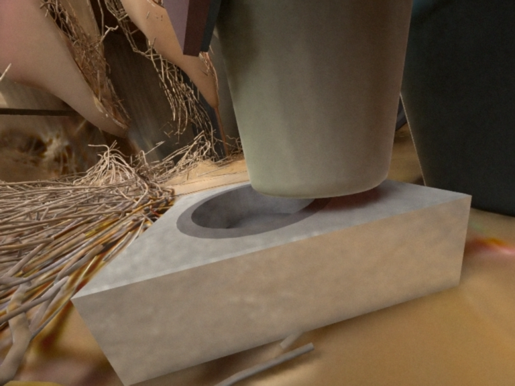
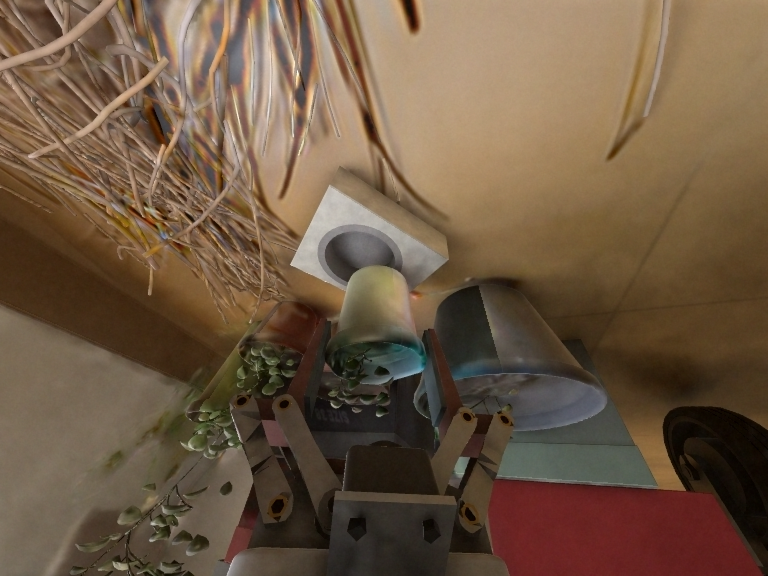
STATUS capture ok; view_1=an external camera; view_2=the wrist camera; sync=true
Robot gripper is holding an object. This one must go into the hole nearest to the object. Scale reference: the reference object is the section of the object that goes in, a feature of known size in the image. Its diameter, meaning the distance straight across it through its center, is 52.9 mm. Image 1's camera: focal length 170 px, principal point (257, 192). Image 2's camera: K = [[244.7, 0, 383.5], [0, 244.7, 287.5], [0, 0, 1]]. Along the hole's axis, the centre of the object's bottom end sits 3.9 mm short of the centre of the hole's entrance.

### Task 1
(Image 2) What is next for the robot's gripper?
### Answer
Tilt the object's tail end 4.9 degrees left, pivoting on its leading end. Shift the object 18 mm left and 19 mm to the near side. Then slide it straight in.
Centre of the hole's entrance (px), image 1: (253, 198)
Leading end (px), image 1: (311, 183)
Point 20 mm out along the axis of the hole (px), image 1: (244, 155)
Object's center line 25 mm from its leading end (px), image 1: (308, 119)
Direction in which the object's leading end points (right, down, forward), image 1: [0.13, 0.97, 0.22]
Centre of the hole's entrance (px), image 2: (360, 261)
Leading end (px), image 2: (377, 284)
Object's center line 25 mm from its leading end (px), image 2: (377, 308)
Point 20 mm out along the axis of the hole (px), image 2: (355, 278)
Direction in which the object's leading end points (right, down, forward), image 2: [0.00, -0.74, 0.67]
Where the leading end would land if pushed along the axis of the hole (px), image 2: (378, 281)
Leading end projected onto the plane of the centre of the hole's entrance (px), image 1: (312, 192)
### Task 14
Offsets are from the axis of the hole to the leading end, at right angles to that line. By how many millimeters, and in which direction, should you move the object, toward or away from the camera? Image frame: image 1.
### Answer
5 mm away from the camera
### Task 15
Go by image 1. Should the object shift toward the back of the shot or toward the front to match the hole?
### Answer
Toward the back
